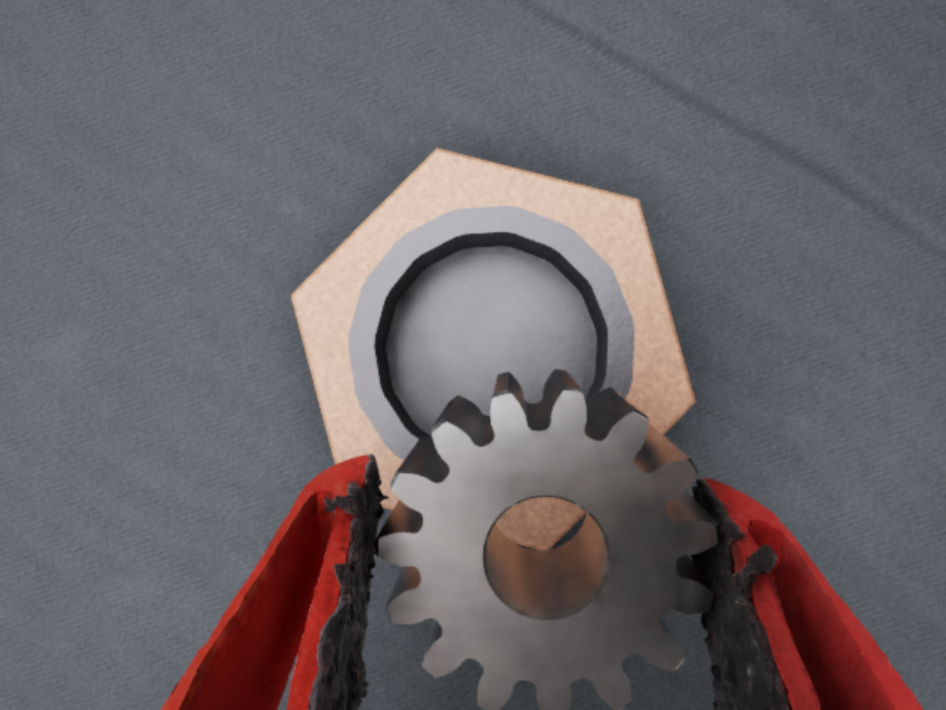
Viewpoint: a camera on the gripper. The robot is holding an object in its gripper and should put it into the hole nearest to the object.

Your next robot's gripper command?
Tilt the object's rear end 5° toward the top of the picture, pivoting on its bottom. Move the object 8 mm to the left and 25 mm toward the top of the picture. Then push it straight in.
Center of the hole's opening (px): (491, 347)
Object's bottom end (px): (539, 502)
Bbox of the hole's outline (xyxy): [375, 233, 607, 465]
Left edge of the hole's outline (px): (374, 348)
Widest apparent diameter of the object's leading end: 270 px
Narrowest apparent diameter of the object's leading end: 263 px
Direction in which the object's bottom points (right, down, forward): [0.06, -0.06, 1.00]

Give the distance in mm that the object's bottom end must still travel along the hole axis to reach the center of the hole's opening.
Hard to tell when looking along the axis: about 20 to 35 mm. A look from the side would settle it.
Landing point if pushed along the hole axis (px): (531, 481)
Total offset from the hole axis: 26 mm
